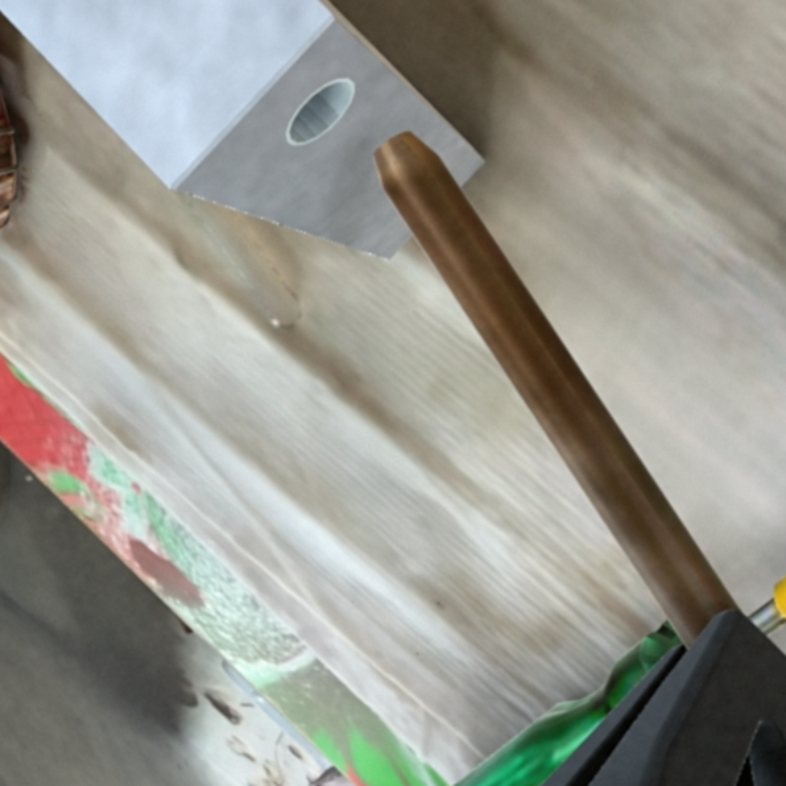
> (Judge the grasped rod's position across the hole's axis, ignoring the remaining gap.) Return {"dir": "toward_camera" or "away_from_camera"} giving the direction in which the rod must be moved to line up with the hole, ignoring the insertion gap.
{"dir": "toward_camera"}

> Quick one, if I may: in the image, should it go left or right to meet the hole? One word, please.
left

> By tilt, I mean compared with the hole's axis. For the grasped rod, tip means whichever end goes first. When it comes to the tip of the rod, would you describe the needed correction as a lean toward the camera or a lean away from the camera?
Away

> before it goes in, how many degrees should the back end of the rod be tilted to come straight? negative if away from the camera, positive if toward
+4°

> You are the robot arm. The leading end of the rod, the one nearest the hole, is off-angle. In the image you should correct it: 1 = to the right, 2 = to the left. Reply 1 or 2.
2
